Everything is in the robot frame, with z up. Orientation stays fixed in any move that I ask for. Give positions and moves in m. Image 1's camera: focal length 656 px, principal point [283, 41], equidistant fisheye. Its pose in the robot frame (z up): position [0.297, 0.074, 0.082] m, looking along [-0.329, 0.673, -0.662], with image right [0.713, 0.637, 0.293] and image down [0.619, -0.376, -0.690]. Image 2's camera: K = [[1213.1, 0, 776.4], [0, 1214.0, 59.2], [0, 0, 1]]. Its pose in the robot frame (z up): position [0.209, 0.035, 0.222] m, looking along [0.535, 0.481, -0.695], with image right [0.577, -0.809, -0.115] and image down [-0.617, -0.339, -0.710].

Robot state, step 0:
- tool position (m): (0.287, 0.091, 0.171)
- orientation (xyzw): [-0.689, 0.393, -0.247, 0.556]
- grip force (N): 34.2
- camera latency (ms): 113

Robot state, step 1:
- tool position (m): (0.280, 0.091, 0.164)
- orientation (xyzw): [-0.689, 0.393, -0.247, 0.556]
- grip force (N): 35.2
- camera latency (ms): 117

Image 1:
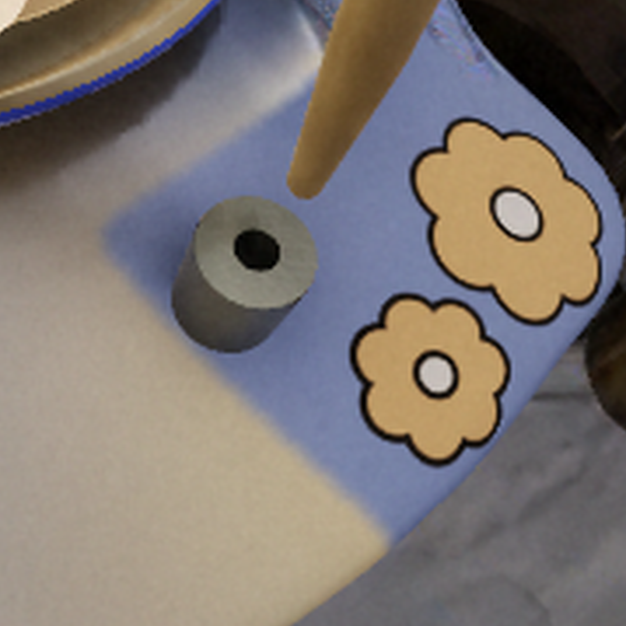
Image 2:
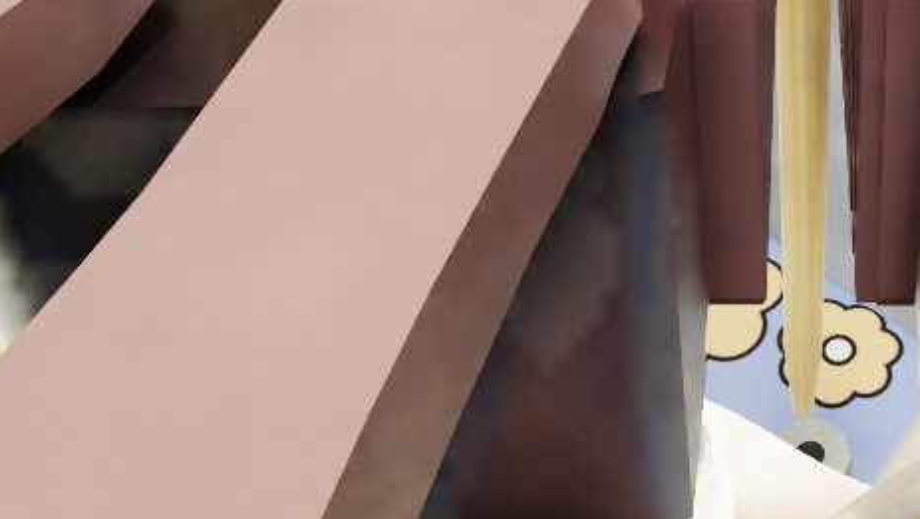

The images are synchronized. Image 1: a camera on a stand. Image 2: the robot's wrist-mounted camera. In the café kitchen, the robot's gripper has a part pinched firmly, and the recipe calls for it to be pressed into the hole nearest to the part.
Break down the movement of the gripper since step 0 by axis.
(-0.007, 0.000, -0.007)
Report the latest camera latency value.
117 ms
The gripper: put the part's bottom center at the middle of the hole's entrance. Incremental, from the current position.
(-0.001, 0.000, -0.015)
